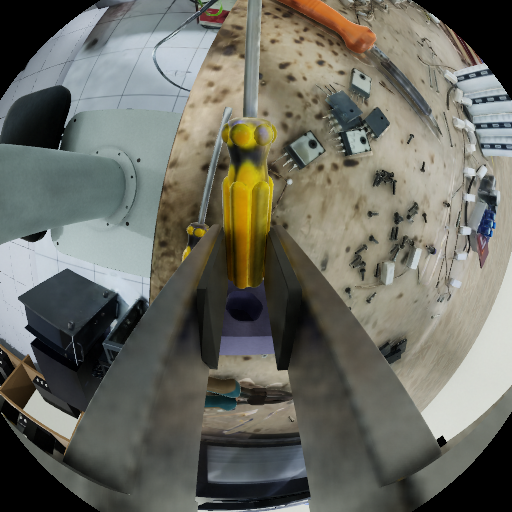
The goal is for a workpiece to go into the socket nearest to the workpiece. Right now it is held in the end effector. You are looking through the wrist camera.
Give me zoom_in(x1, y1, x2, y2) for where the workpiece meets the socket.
zoom_in(140, 90, 380, 330)
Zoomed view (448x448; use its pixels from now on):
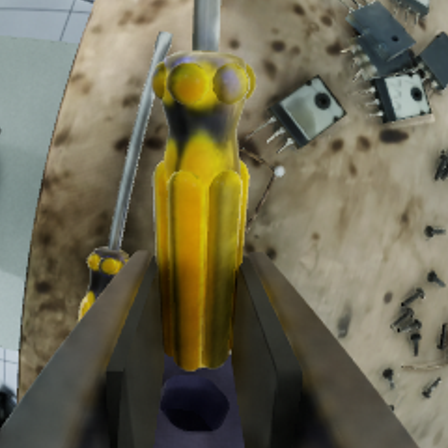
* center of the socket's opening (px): (193, 402)
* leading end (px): (198, 352)
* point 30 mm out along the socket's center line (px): (225, 315)
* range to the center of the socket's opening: 10.3 cm
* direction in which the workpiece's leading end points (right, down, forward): [-0.04, 0.79, 0.61]
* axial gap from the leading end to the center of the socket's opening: 11 mm
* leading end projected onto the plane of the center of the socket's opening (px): (189, 379)
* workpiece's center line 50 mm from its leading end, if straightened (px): (259, 167)

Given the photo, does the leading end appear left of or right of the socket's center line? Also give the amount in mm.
left, 3 mm

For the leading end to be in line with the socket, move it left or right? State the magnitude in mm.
right, 3 mm

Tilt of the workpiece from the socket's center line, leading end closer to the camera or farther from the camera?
farther

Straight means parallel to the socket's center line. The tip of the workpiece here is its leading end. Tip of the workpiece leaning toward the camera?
No

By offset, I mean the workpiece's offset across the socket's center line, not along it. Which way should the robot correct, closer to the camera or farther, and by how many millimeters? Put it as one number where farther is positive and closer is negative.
-7 mm

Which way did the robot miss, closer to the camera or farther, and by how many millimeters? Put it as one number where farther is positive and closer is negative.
+7 mm

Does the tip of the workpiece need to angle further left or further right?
Further left

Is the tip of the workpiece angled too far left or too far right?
Too far right
